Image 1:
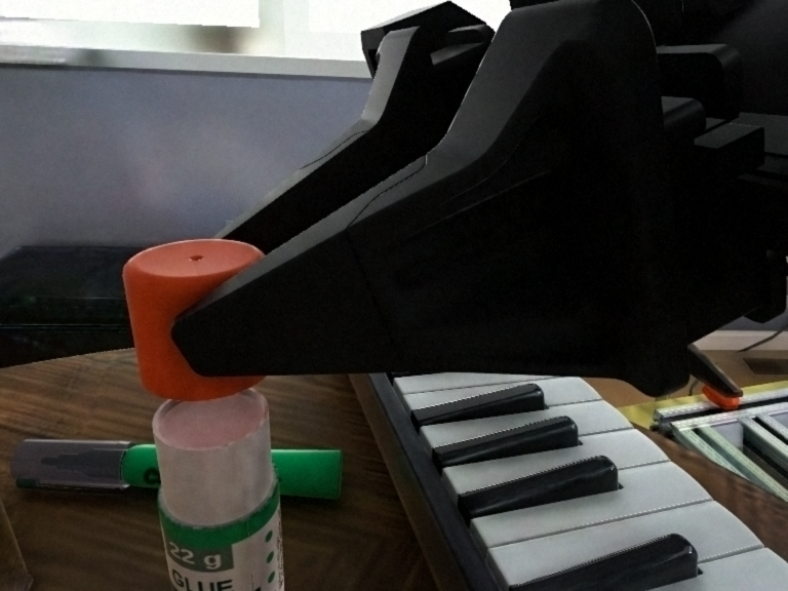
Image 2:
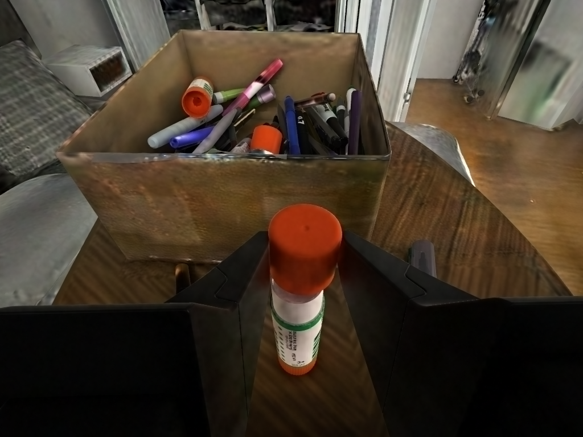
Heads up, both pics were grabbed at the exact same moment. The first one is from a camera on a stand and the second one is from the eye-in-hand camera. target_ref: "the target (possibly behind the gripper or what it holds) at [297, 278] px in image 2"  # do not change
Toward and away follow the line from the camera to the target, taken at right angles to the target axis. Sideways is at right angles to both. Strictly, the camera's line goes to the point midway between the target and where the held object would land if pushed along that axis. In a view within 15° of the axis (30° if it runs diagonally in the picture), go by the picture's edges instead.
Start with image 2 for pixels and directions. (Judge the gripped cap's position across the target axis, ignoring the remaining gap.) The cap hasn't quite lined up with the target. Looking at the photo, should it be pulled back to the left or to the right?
It should be pulled back to the left.

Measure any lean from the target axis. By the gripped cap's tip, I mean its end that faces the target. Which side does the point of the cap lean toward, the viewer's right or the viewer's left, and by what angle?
The viewer's left, 2°

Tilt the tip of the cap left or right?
Right

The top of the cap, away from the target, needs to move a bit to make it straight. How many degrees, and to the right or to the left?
2° to the left
